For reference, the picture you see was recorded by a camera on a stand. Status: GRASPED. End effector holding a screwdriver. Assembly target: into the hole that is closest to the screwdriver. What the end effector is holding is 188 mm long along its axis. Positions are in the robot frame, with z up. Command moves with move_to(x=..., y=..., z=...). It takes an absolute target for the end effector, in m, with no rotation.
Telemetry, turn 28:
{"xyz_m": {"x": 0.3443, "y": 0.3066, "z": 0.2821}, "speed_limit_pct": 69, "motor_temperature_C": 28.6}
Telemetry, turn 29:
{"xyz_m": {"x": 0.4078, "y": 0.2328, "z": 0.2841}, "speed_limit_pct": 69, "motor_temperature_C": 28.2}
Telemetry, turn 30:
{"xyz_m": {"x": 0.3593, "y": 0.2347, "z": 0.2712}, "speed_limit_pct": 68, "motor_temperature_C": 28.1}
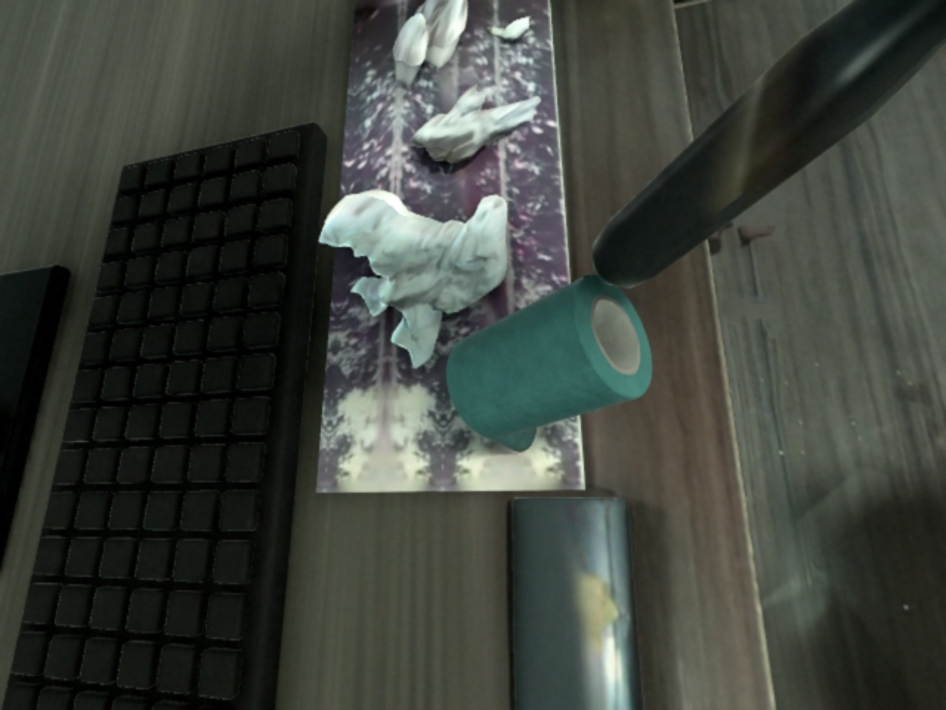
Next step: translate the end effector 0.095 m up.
move_to(x=0.3593, y=0.2347, z=0.3662)
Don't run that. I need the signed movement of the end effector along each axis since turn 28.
{"x": 0.0150, "y": -0.0719, "z": -0.0109}
